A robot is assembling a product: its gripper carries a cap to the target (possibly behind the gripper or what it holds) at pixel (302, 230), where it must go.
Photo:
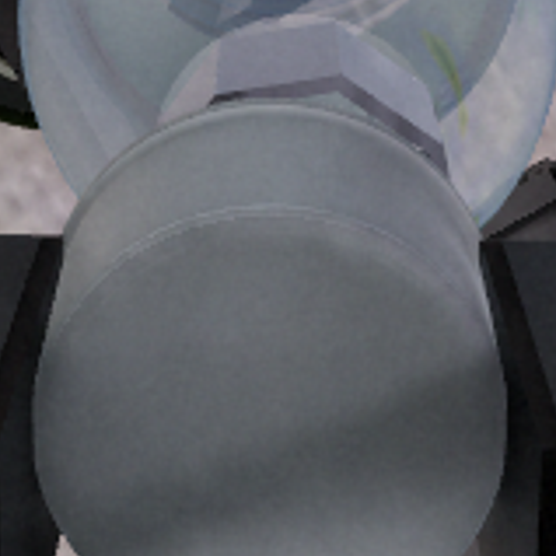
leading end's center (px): (271, 309)
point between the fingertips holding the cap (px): (271, 389)
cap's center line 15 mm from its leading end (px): (270, 395)
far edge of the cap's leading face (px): (276, 511)
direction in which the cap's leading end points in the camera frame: [-0.01, -0.25, 0.97]
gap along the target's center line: 13.1 mm
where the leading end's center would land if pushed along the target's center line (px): (271, 247)
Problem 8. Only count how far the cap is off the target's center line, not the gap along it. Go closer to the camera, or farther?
Closer.
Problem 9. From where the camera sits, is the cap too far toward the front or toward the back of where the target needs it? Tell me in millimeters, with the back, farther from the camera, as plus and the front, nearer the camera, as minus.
+1.5 mm
